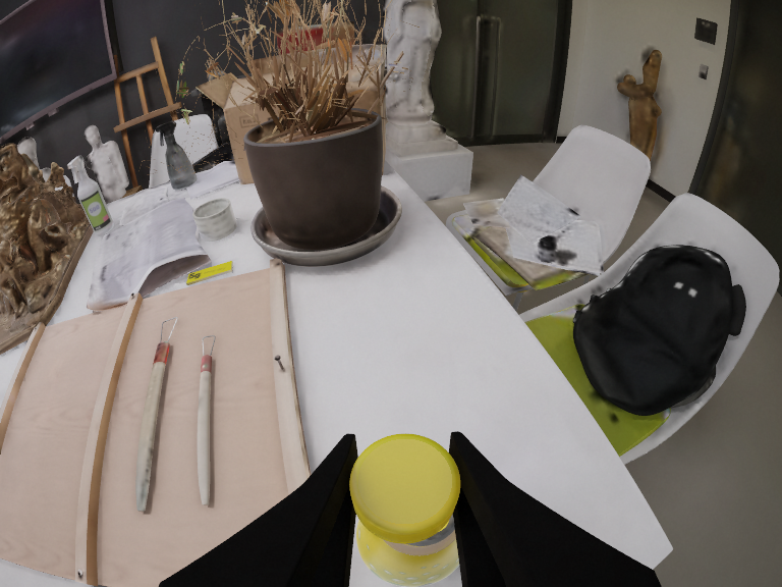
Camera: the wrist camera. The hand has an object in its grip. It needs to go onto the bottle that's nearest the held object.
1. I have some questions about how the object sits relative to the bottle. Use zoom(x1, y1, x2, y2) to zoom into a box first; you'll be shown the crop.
zoom(330, 400, 510, 580)
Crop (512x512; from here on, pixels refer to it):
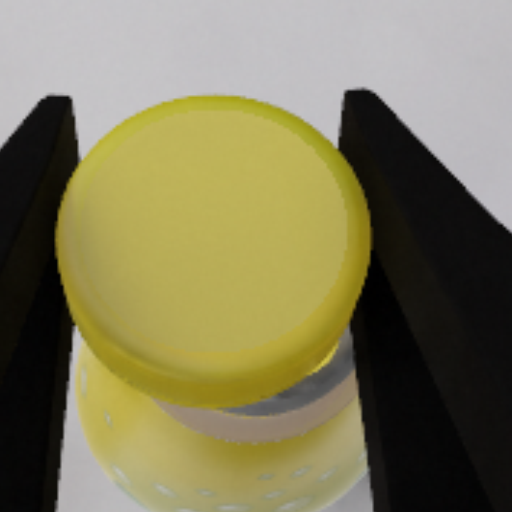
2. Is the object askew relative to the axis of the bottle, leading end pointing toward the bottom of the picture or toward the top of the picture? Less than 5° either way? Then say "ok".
ok
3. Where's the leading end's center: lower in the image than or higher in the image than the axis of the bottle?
Higher
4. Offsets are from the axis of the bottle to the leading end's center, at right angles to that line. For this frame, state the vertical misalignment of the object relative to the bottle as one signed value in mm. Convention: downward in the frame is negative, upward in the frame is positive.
+2.1 mm
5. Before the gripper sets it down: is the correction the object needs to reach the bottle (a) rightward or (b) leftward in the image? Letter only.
a
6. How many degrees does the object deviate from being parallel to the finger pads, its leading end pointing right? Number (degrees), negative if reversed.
0
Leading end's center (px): (211, 273)
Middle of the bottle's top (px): (261, 294)
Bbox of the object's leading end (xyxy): [68, 147, 355, 409]
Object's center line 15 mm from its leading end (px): (213, 235)
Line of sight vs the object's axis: 15°
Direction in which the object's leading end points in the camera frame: [0.02, 0.75, 0.66]
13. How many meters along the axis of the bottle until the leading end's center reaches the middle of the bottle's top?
Hard to tell from nearly end-on: roughly 0.0000 to 0.0090 m. A look from the side would settle it.
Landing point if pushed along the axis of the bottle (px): (211, 278)
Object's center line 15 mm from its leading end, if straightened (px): (213, 239)
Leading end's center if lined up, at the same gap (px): (262, 290)
